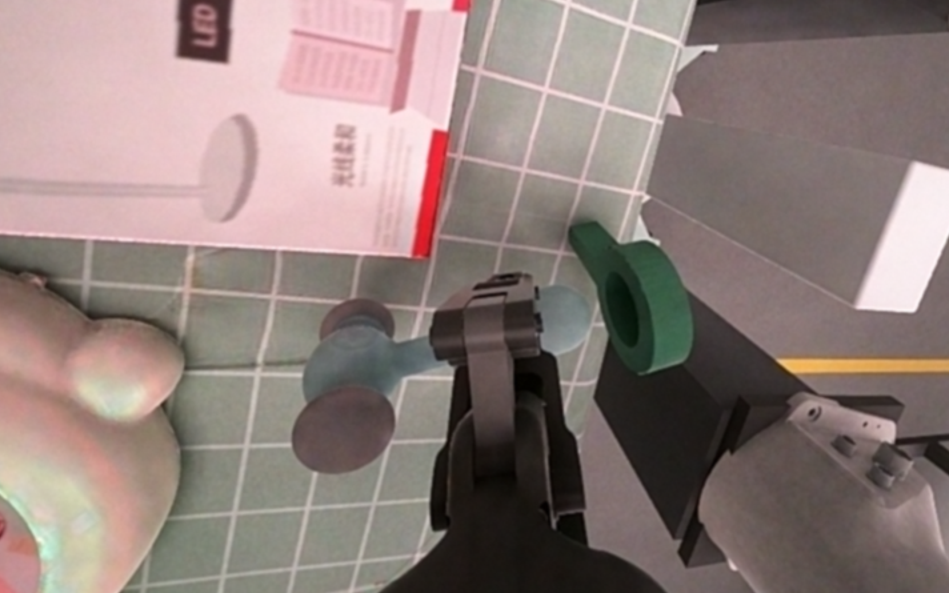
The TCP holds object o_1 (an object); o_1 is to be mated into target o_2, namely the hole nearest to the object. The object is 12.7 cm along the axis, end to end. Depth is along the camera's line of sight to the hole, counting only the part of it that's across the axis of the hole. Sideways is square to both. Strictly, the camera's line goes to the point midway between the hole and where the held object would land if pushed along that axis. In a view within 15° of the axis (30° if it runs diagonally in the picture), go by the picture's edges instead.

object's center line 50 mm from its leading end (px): (489, 335)

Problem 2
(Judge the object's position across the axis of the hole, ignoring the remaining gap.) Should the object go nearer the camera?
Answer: Yes

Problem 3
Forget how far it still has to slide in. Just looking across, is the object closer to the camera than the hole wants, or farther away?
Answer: farther away
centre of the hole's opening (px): (620, 308)
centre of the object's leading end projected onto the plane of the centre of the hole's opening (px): (615, 303)
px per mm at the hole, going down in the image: 2.1
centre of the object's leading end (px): (589, 309)

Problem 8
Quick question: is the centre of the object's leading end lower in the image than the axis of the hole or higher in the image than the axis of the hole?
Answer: higher

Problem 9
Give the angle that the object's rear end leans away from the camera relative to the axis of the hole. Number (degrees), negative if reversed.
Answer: -1
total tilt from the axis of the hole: 1 degree
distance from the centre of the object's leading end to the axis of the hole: 5.6 mm
